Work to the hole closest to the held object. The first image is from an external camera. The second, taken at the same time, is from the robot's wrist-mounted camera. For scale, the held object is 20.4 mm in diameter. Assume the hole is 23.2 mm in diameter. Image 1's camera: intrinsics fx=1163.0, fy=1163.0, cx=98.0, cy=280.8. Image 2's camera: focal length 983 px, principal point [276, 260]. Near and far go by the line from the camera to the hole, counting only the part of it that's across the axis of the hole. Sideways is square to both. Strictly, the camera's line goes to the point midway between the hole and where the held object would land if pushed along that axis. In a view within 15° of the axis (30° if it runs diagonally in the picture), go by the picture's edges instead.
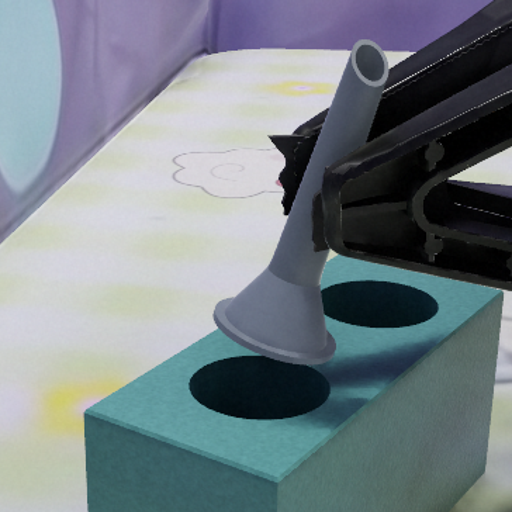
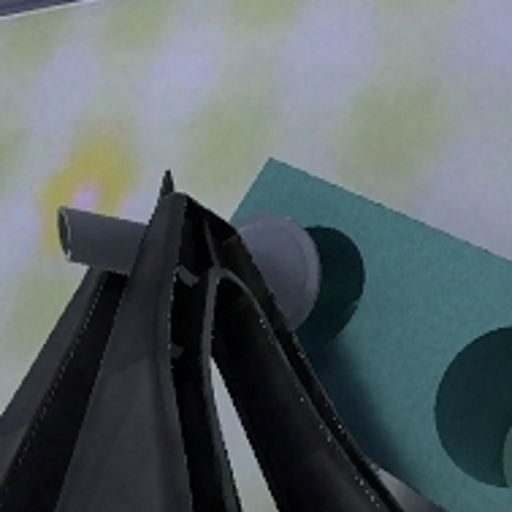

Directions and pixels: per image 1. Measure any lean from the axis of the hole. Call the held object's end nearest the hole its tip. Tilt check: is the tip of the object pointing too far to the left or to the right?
left

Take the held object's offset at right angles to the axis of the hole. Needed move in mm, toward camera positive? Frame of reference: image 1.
-1 mm

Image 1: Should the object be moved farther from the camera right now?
Yes

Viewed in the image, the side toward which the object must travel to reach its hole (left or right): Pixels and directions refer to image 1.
Left

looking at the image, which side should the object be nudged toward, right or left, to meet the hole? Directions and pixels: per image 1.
left

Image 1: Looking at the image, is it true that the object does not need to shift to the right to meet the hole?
Yes
